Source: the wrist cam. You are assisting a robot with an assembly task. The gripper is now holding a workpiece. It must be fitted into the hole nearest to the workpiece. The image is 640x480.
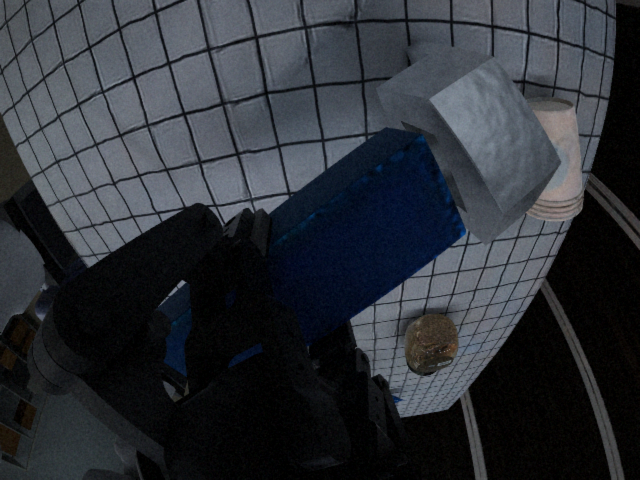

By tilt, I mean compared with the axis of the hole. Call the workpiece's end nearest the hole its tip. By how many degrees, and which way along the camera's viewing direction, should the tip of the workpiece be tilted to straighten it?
4° toward the camera
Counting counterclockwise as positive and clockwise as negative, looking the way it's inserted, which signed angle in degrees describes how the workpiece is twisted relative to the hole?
7°
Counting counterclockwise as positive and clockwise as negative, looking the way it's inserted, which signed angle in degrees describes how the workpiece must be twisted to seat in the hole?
-7°
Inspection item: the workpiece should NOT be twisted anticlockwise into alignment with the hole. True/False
True
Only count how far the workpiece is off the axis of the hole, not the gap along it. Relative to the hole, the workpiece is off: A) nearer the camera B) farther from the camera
A
